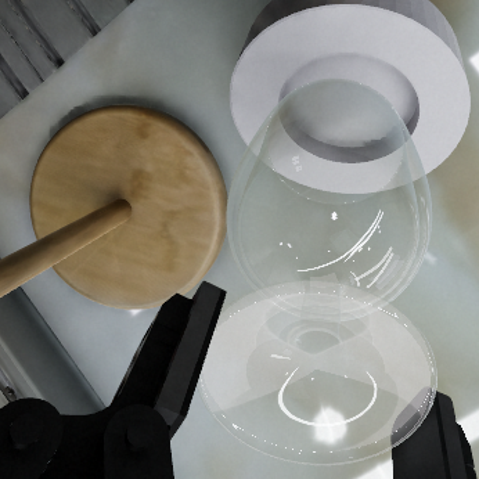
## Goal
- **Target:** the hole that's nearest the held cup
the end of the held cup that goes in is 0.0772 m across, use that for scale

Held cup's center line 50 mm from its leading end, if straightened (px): (327, 221)
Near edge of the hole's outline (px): (353, 52)
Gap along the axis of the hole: 34 mm
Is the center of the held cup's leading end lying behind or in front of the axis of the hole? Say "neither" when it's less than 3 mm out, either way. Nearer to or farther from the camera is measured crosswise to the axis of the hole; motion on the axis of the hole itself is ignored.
In front
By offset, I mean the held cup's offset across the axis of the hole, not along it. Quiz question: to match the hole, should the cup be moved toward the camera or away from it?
Away from it
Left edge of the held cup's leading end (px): (264, 138)
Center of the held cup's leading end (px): (335, 144)
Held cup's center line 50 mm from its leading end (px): (330, 198)
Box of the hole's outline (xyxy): [278, 52, 419, 163]
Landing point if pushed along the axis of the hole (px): (339, 103)
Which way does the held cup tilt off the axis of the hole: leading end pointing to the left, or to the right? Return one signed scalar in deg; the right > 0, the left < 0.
-0.6
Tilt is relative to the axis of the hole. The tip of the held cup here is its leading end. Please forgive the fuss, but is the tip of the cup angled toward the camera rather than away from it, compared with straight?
No
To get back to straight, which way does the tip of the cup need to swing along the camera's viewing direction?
Toward the camera
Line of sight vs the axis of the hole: 39.2 degrees
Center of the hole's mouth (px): (348, 112)
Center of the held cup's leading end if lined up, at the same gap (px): (345, 153)
